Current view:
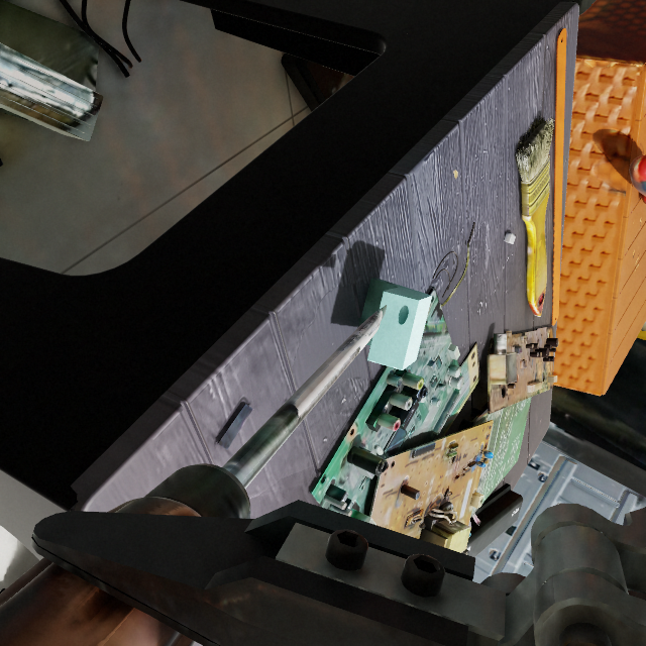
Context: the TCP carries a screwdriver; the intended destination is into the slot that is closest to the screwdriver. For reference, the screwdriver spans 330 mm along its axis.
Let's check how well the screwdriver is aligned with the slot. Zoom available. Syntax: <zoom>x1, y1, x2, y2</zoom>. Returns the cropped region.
<zoom>330, 270, 440, 380</zoom>
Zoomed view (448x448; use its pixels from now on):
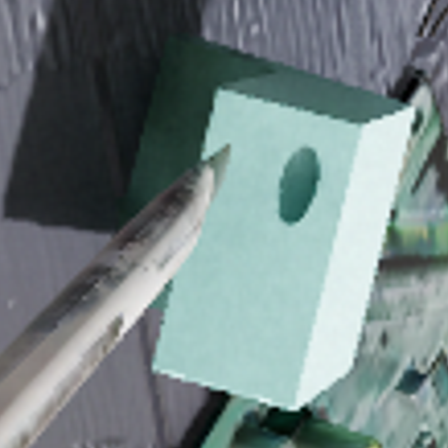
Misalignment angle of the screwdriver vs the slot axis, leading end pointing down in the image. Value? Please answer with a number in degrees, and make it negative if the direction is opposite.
-6
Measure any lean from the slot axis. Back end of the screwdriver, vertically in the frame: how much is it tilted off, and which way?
6°, down
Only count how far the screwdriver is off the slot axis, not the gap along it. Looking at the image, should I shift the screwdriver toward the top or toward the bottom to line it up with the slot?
Shift it toward the bottom of the image.
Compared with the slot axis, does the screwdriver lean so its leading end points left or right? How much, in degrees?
left, 4°
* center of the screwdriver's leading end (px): (223, 167)
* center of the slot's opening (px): (298, 185)
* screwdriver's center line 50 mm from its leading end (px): (142, 258)
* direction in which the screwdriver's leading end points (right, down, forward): [0.24, -0.20, 0.95]
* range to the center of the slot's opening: 36.5 cm
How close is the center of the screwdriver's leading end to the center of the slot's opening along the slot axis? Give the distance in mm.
Can't tell exactly from nearly end-on: about 0 to 34 mm. A side view would settle it.
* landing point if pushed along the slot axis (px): (244, 160)
